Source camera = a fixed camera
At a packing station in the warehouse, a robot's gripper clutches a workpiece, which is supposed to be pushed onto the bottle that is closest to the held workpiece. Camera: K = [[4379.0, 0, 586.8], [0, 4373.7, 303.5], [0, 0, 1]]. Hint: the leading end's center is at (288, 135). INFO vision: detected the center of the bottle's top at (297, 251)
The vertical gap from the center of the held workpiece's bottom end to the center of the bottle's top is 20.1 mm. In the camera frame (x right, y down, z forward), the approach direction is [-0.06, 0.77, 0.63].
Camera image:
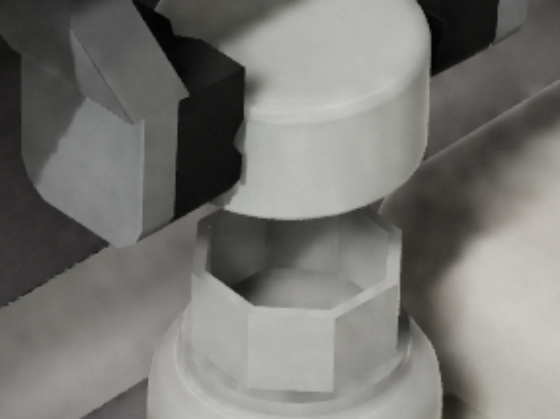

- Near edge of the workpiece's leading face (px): (286, 221)
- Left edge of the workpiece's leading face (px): (148, 133)
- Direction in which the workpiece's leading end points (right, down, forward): [-0.05, 0.77, 0.63]
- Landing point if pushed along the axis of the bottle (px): (285, 281)
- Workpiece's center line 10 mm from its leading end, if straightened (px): (289, 59)
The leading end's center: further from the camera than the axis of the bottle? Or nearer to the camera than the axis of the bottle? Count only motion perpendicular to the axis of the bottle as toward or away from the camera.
Nearer
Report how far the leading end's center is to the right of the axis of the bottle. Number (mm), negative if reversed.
-1.2
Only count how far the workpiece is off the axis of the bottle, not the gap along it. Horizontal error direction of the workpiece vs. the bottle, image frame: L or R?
L
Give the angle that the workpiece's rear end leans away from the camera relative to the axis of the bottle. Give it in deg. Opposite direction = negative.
0
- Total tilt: 0 degrees
